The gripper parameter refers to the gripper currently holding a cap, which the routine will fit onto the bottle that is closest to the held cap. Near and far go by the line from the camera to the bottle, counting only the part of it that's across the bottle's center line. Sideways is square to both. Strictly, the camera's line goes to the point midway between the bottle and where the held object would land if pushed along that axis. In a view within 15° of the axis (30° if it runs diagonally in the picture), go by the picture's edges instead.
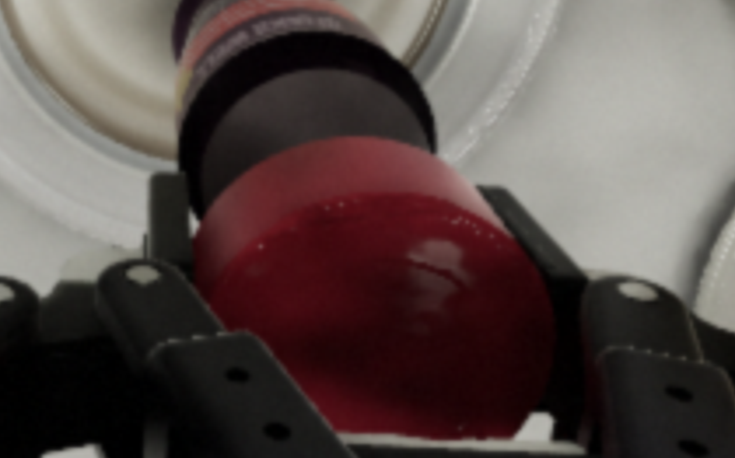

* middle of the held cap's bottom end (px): (341, 284)
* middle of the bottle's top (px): (315, 178)
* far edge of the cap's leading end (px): (391, 406)
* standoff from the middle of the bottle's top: 30.5 mm
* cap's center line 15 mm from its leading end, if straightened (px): (362, 337)
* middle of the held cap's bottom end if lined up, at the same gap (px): (347, 256)
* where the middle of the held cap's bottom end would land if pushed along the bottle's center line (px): (311, 203)
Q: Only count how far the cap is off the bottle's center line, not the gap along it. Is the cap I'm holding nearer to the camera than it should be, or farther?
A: It's farther than it should be.
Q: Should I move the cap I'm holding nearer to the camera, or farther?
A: I should move it nearer.
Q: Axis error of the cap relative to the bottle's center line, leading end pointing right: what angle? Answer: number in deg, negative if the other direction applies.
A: -0.1
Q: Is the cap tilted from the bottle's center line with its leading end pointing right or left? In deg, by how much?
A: 0.1° left
